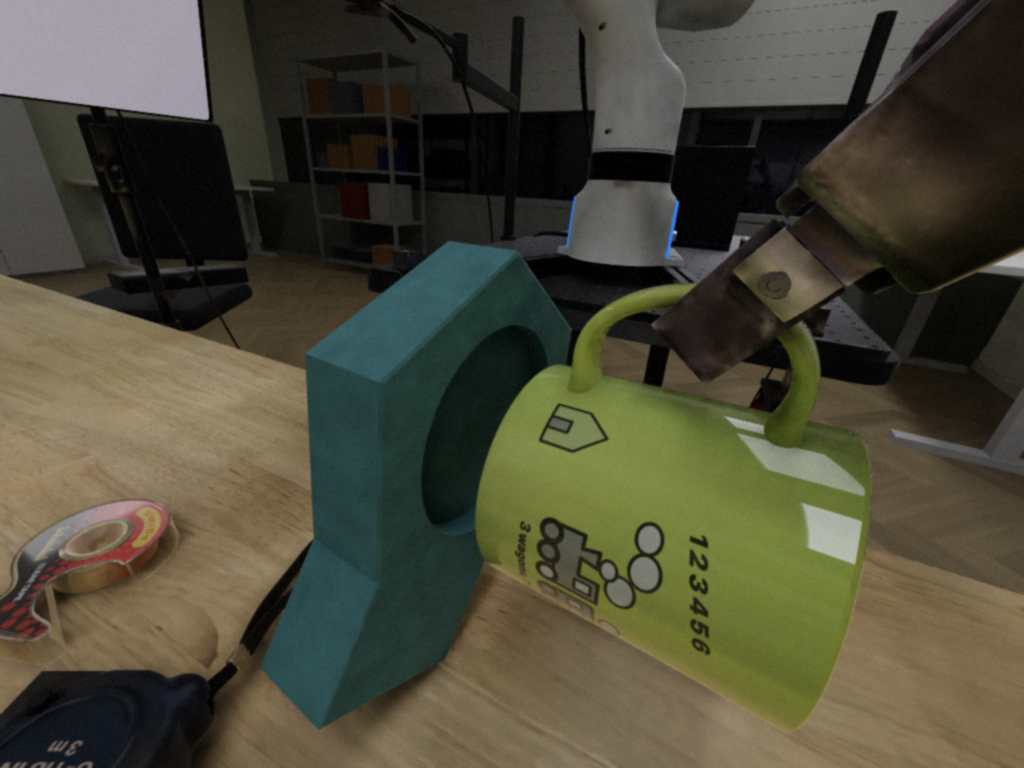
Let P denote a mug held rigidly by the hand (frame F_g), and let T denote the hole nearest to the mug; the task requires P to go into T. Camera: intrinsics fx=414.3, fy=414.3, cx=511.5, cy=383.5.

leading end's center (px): (536, 464)
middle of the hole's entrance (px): (497, 431)
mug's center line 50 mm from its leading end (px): (659, 511)
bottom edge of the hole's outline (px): (455, 535)
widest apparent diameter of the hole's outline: 222 px
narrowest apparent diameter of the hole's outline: 105 px
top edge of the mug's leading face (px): (570, 369)
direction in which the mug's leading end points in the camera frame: [-0.84, -0.24, 0.49]
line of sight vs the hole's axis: 62°
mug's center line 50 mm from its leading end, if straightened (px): (659, 515)
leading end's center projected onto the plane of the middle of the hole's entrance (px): (500, 449)
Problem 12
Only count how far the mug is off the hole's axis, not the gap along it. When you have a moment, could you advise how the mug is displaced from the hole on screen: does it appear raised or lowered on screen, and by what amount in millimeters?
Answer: Lowered, 6 mm
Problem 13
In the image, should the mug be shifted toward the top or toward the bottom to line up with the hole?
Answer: Toward the top
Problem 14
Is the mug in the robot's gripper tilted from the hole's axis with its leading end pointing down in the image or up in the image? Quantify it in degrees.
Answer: down, 1°
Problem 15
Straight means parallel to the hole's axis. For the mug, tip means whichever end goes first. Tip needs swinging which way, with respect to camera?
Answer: Toward the camera.
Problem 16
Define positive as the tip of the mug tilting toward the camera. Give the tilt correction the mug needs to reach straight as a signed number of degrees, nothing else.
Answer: 2
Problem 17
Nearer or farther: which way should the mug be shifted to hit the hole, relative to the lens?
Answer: Nearer
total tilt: 2°
